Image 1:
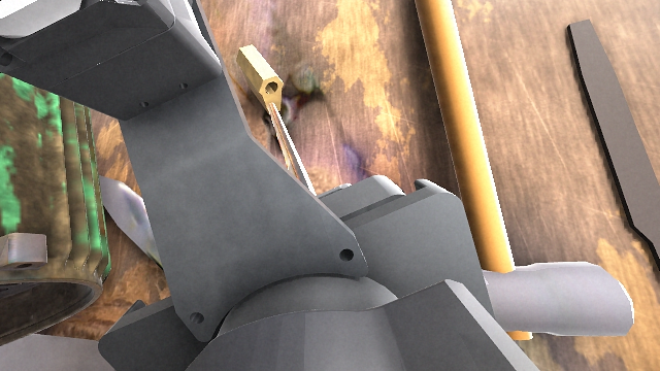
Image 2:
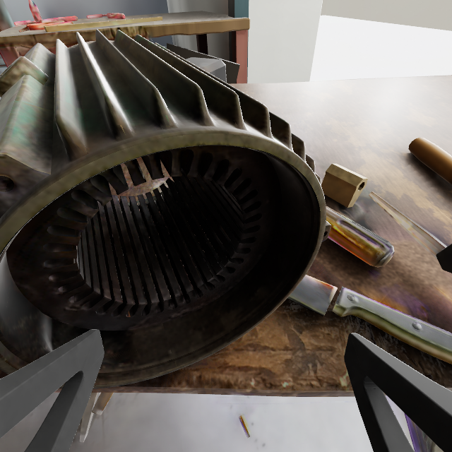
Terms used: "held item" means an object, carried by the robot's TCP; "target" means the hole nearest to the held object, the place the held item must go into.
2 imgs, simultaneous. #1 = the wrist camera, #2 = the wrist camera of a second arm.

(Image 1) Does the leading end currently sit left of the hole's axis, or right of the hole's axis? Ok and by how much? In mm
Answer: left, 8.6 mm
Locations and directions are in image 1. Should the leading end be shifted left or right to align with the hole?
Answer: right
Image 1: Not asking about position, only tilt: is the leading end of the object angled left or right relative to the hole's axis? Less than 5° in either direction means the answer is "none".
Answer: right
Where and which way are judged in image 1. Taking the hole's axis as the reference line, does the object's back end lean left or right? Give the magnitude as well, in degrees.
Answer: left, 13°
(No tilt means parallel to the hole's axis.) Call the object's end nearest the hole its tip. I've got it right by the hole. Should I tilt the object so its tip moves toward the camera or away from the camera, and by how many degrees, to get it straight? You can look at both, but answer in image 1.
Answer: Tip away from the camera, 4°
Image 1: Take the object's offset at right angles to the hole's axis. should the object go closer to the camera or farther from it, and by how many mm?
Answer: farther from the camera, 3.7 mm
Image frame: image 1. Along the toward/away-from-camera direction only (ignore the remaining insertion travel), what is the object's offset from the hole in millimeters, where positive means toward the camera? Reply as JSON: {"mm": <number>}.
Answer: {"mm": 3.7}
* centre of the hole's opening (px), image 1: (271, 88)
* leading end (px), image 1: (271, 105)
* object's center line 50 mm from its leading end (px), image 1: (292, 160)
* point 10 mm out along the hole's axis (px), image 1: (277, 95)
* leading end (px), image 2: (371, 193)
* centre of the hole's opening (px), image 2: (361, 186)
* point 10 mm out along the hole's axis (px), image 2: (369, 190)
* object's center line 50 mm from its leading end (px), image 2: (408, 224)
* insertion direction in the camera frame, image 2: [-0.56, -0.54, 0.63]
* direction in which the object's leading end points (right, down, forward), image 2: [-0.36, -0.68, 0.64]
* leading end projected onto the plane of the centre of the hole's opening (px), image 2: (357, 186)
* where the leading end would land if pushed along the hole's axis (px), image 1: (261, 91)
